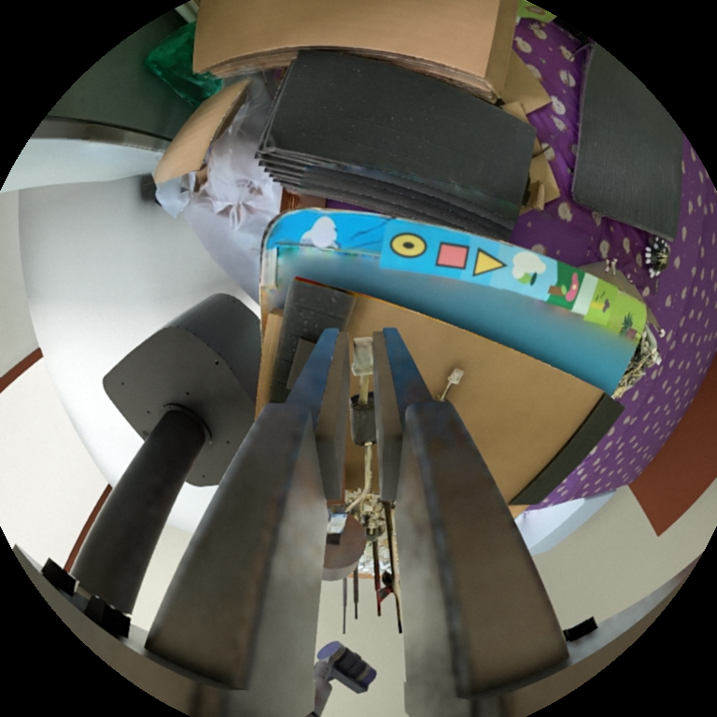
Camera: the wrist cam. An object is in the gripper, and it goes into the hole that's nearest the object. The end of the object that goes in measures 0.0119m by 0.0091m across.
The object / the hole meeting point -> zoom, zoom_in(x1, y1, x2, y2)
zoom_in(270, 490, 370, 590)
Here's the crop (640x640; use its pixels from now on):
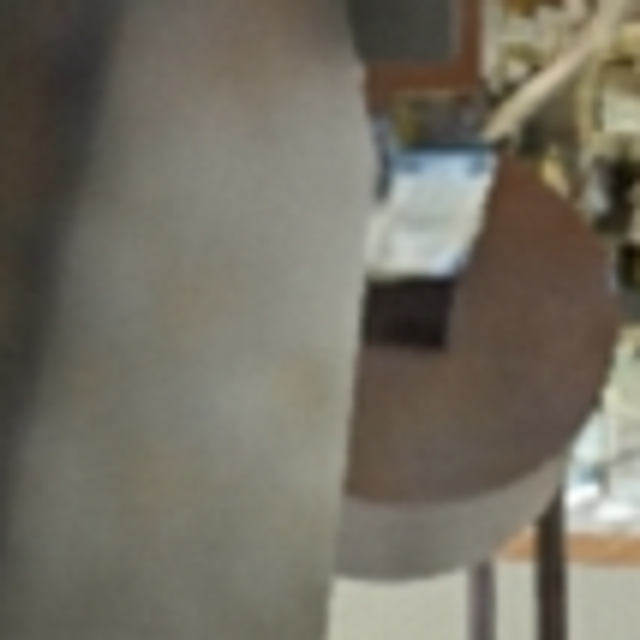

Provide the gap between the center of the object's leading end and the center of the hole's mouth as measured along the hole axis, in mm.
27

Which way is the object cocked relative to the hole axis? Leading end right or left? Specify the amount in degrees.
1° left

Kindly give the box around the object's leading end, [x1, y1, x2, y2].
[345, 200, 466, 283]

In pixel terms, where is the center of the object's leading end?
[405, 241]

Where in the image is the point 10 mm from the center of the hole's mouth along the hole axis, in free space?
[403, 275]

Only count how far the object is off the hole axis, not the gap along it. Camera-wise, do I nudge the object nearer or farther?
farther

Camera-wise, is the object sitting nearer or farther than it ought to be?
nearer

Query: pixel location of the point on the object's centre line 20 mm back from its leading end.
[423, 162]

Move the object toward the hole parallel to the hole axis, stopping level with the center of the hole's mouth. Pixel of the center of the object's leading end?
[389, 329]

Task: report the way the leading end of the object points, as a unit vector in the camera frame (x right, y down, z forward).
[-0.16, 0.86, 0.49]

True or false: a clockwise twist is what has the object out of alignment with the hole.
False

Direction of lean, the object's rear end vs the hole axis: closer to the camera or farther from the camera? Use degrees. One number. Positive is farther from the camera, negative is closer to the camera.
0

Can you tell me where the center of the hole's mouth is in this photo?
[398, 306]

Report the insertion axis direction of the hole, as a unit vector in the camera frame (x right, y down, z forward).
[-0.14, 0.86, 0.49]

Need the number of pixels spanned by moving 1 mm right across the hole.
8.3
